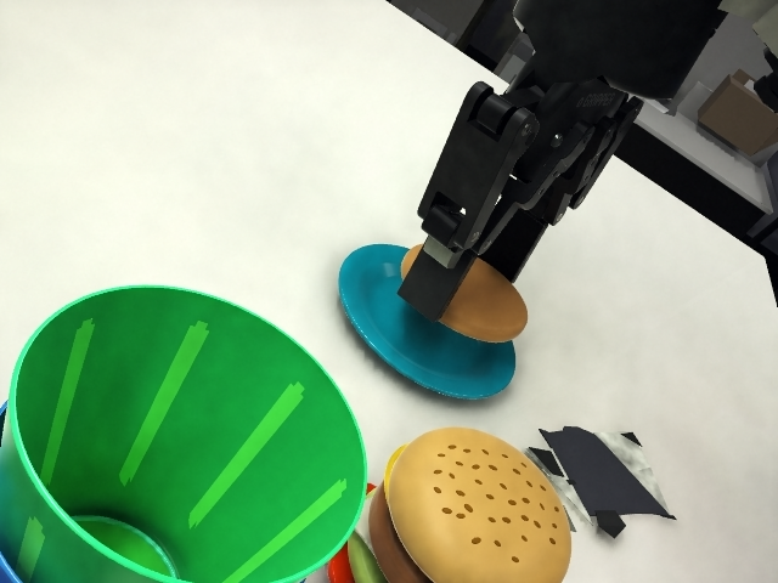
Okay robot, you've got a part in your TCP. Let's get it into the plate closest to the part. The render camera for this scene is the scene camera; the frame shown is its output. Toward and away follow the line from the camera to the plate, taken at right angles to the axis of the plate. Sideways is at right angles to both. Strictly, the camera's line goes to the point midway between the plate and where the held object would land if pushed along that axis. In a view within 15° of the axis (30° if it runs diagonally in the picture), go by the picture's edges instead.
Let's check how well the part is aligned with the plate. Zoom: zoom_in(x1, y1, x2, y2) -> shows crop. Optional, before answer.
zoom_in(220, 200, 560, 540)
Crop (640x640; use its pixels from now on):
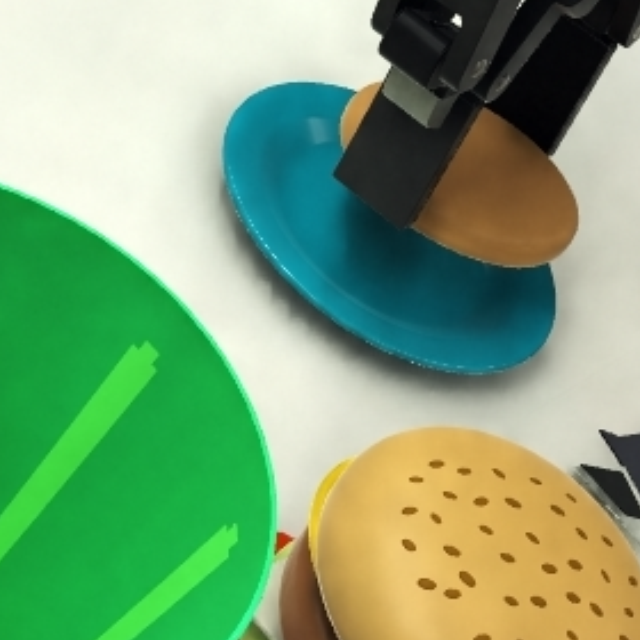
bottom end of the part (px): (450, 185)
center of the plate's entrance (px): (395, 216)
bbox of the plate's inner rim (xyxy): [242, 94, 541, 352]
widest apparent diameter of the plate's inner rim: 345 px
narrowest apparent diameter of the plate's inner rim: 188 px
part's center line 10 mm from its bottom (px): (469, 155)
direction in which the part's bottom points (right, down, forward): [-0.44, 0.76, 0.48]
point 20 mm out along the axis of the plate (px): (436, 164)
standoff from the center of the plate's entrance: 18.6 mm
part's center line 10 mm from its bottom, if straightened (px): (472, 158)
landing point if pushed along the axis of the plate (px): (412, 234)
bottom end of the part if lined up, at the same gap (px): (433, 167)
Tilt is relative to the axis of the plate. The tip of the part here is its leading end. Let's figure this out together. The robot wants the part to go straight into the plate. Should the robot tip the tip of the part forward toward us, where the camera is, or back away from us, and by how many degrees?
Back away from us, 4 degrees.
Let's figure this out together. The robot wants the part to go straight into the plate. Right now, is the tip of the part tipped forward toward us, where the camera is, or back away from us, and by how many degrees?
Forward toward us, 4 degrees.
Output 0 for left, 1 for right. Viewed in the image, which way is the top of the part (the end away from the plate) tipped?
0
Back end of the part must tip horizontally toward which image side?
Right
